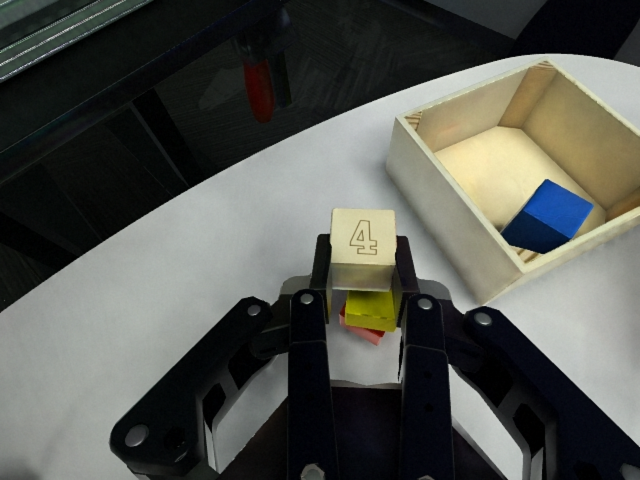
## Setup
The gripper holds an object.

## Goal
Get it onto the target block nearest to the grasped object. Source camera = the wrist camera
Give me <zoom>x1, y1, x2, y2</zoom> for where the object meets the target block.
<zoom>290, 190, 470, 370</zoom>
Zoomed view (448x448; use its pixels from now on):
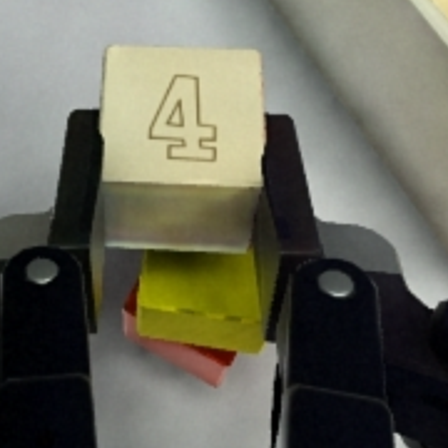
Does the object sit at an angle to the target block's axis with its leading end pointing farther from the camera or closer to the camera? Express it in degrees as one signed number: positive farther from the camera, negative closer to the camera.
-5
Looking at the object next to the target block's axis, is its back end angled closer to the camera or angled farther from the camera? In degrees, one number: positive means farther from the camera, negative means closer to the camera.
5
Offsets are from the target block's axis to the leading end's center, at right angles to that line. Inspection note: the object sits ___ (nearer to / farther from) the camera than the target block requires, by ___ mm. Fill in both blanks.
Farther from, 6.3 mm
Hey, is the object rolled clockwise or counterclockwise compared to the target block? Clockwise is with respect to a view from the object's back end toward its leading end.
Counterclockwise
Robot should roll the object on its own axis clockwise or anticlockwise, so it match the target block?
clockwise
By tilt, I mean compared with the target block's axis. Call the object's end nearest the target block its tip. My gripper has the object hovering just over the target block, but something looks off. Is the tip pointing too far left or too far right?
Too far right.
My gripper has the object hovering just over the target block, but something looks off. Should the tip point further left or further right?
Further left.
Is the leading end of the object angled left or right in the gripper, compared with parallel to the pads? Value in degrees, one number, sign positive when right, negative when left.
0
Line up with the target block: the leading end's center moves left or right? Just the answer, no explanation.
Right
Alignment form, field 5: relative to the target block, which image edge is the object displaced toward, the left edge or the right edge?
Left edge
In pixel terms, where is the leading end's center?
[175, 186]
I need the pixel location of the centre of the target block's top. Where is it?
[214, 247]
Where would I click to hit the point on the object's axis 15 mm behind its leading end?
[178, 148]
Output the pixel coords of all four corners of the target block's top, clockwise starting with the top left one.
[155, 174], [290, 193], [280, 328], [135, 305]
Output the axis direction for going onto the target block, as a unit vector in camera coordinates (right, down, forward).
[0.06, 0.45, 0.89]
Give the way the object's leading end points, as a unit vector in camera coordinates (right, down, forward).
[0.06, 0.54, 0.84]
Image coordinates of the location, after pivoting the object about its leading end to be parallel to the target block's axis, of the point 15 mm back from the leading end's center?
[179, 155]
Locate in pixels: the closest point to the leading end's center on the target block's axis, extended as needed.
[221, 225]
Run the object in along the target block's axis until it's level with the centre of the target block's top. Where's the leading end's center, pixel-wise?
[172, 211]
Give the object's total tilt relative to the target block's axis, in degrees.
6
